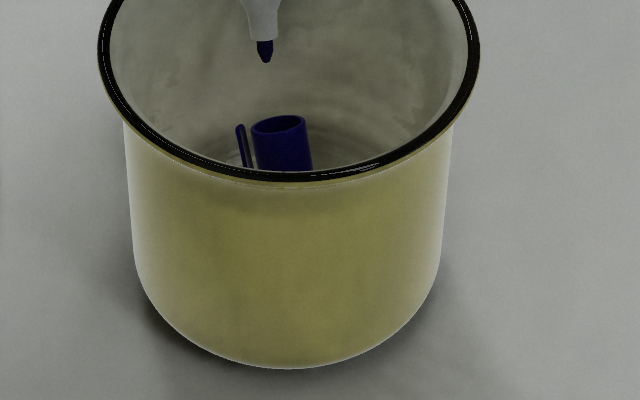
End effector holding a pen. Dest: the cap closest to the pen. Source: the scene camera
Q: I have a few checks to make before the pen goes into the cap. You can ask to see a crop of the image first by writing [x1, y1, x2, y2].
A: [170, 0, 380, 210]
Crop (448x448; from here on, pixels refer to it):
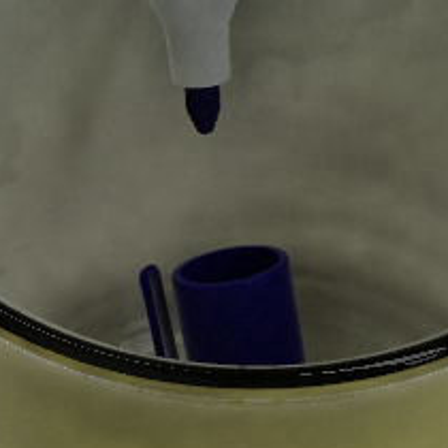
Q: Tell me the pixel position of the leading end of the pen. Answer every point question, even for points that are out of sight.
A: [205, 134]
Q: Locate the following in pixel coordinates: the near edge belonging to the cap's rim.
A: [232, 281]
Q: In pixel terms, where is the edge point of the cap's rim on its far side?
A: [226, 249]
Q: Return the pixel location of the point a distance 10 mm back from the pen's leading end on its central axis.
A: [199, 59]
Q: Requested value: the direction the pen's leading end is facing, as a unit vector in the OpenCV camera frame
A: [0.06, 0.91, 0.42]
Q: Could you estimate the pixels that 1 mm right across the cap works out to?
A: 7.7
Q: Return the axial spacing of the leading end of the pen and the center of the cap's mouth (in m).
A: 0.019
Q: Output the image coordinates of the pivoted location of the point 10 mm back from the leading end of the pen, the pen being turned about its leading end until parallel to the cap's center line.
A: [192, 59]
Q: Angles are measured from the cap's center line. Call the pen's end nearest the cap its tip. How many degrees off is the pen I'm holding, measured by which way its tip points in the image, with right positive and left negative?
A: -5°
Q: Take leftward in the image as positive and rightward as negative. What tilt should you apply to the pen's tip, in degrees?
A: -5°
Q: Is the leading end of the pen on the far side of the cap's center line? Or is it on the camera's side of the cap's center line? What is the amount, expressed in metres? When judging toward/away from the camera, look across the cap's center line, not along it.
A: 0.005 m to the camera's side
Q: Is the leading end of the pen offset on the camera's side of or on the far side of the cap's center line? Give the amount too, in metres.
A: 0.005 m to the camera's side
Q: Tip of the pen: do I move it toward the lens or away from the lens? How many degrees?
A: Toward the lens, 4°
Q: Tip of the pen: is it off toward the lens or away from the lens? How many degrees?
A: Away from the lens, 4°
